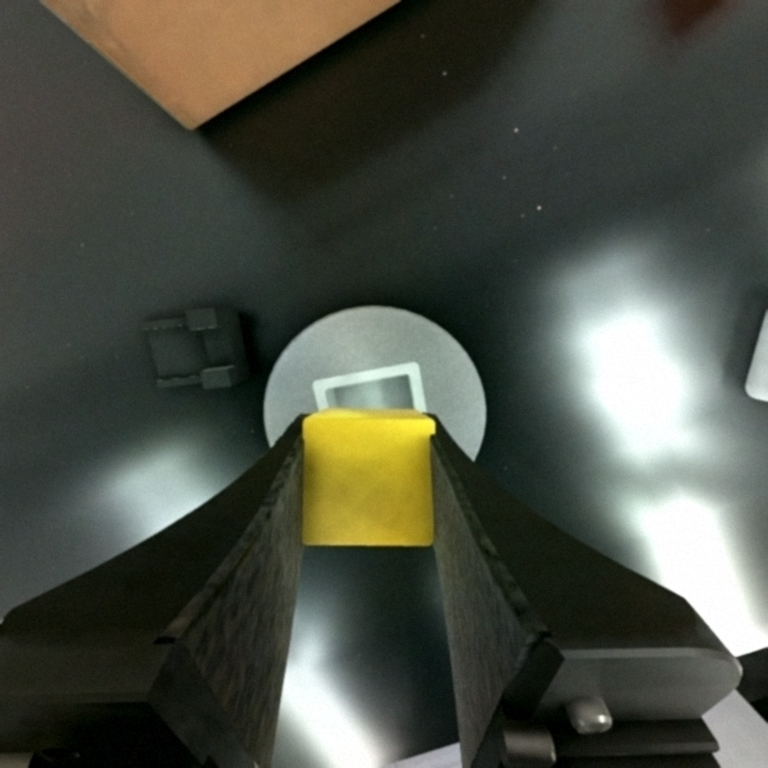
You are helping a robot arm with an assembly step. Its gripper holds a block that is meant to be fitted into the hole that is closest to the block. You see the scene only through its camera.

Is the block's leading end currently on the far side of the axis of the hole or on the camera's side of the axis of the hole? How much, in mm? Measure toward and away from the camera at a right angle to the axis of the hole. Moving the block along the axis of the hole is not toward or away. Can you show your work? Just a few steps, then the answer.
Leading end at [370, 455], hole at [374, 420]
Gap along the axis ≈ 25.9 mm
Pushed straight in, it lands at [373, 430]
Its miss has a component of 9.8 px away from the camera
Scale that way ≈ 2.14 px/mm
Offset = 9.8 / 2.14 = 4.6 mm
=> Far side, 4.6 mm

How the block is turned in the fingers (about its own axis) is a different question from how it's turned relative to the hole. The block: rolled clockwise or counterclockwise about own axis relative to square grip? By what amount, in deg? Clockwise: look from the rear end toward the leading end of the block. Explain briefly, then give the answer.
Across its leading end, its midline runs from [322, 454] to [419, 456]
Square in the fingers, that would run from [322, 455] to [419, 455]
So it's rolled about 1° clockwise
=> Clockwise, 1°

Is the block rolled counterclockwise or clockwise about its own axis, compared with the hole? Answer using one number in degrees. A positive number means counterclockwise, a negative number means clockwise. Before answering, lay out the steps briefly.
Across its leading end, its midline runs from [322, 454] to [419, 456]
Matched to the hole, that would run from [323, 464] to [418, 446]
So it's rolled about 12° clockwise
=> -12

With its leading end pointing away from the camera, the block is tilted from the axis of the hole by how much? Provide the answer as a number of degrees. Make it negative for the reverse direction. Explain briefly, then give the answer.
If it were straight, the block would be seen about 25° from end-on
It's seen about 13° from end-on
Its rear end leans 25 - 13 = 12° towards the camera, so its leading end points away from the camera
=> 12

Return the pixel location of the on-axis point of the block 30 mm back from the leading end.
[368, 480]

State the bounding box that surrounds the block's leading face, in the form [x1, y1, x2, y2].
[321, 408, 420, 502]

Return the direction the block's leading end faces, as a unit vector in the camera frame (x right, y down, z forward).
[-0.02, 0.00, 1.00]

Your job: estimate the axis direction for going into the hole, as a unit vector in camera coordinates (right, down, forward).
[0.01, -0.21, 0.98]

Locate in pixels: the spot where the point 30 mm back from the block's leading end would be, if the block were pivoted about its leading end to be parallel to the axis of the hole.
[365, 503]
